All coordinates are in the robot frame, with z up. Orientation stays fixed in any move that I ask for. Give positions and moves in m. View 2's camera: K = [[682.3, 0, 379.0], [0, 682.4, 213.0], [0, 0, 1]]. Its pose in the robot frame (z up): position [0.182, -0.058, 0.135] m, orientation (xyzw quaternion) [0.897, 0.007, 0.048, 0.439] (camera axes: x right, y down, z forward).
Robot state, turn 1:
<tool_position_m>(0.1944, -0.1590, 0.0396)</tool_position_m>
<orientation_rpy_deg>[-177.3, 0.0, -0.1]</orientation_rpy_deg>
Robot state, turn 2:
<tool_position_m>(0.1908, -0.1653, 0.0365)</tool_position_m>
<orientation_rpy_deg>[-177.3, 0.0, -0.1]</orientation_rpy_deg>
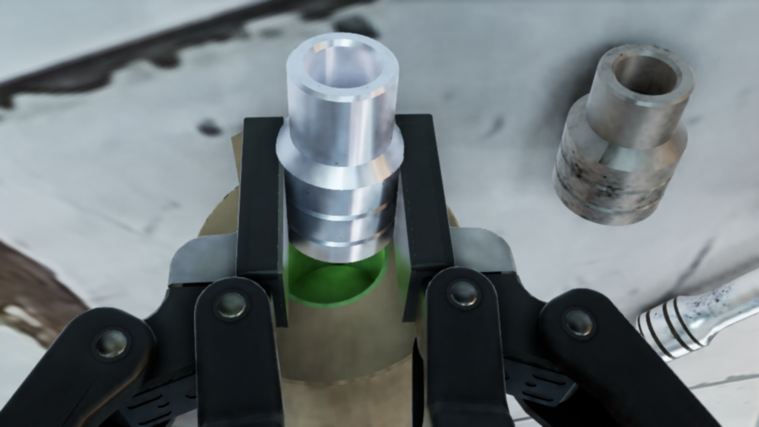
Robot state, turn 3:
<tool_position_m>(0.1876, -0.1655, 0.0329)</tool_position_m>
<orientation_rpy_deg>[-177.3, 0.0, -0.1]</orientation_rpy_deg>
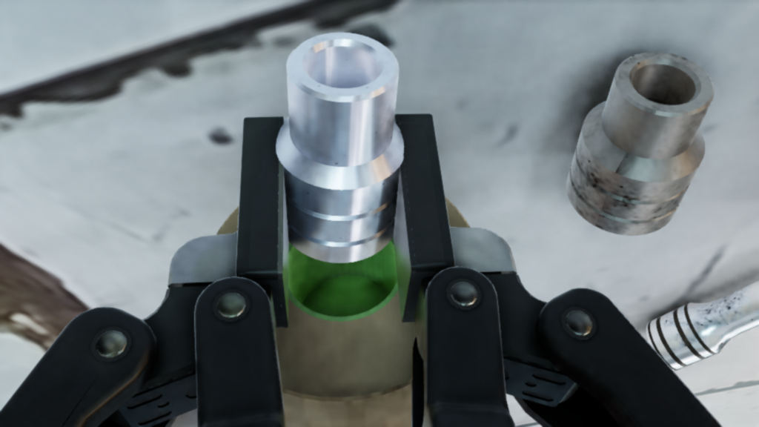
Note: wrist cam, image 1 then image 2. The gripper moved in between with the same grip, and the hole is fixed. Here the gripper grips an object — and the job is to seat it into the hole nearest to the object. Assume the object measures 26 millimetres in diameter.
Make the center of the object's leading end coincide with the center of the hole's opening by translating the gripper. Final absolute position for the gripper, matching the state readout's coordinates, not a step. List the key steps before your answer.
Now at (0.1876, -0.1655, 0.0329)
Move by (0.0006, -0.0126, 0.0043)
x: 0.1876 + 0.0006 = 0.1882
y: -0.1655 - 0.0126 = -0.1781
z: 0.0329 + 0.0043 = 0.0372
=> (0.1882, -0.1781, 0.0372)

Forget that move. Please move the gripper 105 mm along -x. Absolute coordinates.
(0.0826, -0.1655, 0.0329)
